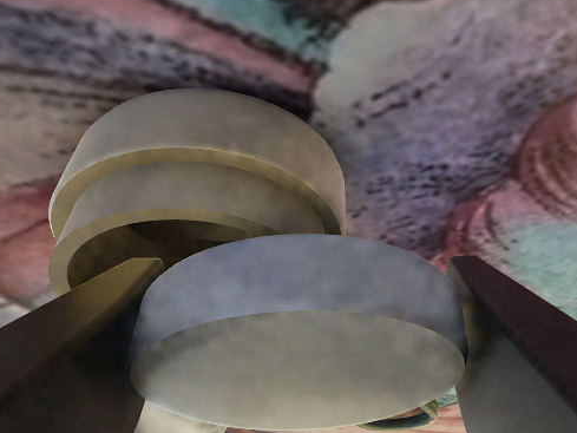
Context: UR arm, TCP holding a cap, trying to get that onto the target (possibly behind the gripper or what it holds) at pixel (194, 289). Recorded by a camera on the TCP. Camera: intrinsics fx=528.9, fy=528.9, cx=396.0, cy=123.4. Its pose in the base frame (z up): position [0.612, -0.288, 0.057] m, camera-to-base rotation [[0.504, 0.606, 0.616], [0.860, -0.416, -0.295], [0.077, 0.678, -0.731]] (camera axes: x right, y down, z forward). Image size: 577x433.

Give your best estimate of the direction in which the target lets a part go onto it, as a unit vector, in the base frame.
[0.00, 0.00, -1.00]
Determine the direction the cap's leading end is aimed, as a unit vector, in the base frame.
[-0.04, 0.03, -1.00]
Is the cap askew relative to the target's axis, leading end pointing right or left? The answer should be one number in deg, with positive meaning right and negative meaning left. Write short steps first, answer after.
Leading end at [307, 315]
10 mm back along its center line: [303, 399]
If it were straight, that would be at [303, 397]
The difference has a component of 0.7 px right
At about 8.74 px/mm, that's 0.7 / 8.74 = 0.1 mm
Its rear end leans asin(0.1 / 10) = 1° that way, so its leading end points left
So: -1
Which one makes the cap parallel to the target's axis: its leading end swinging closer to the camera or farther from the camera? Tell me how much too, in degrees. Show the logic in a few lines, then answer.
If it were straight, the cap would be seen about 62° from end-on
It's seen about 66° from end-on
Its rear end leans 66 - 62 = 4° farther from the camera, so its leading end points closer to the camera
So: farther, 4°
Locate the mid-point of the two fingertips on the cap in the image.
[321, 275]
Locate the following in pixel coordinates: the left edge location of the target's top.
[48, 281]
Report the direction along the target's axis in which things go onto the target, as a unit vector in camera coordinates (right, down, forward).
[-0.08, -0.68, 0.73]
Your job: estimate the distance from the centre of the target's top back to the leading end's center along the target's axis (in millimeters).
3.6 mm
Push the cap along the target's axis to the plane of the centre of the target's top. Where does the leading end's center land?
[308, 289]
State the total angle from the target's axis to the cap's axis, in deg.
3°
